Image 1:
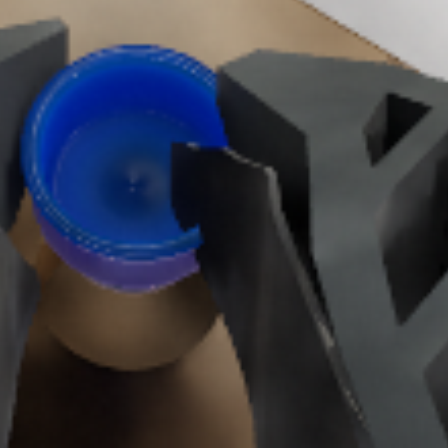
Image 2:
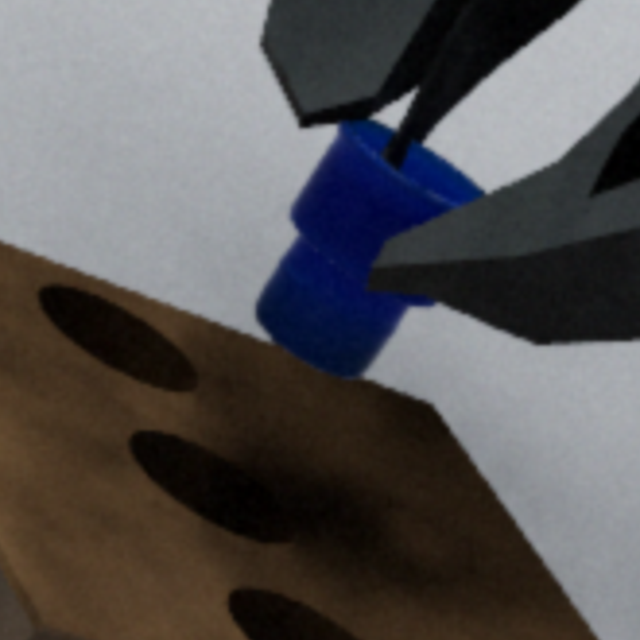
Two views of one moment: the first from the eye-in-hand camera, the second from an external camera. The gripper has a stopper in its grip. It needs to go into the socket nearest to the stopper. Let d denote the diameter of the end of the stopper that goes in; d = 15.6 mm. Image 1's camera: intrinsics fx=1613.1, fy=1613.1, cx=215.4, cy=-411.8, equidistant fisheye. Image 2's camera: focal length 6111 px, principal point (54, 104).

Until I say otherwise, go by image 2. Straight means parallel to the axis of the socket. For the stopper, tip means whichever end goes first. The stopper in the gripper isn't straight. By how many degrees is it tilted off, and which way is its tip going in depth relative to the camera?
3°, tip toward the camera
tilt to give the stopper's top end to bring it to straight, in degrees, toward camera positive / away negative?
+3°
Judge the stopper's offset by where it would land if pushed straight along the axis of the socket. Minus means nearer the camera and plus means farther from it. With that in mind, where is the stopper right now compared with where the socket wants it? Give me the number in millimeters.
+0.9 mm
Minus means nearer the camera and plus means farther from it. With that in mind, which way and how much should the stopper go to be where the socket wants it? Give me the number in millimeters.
-0.9 mm
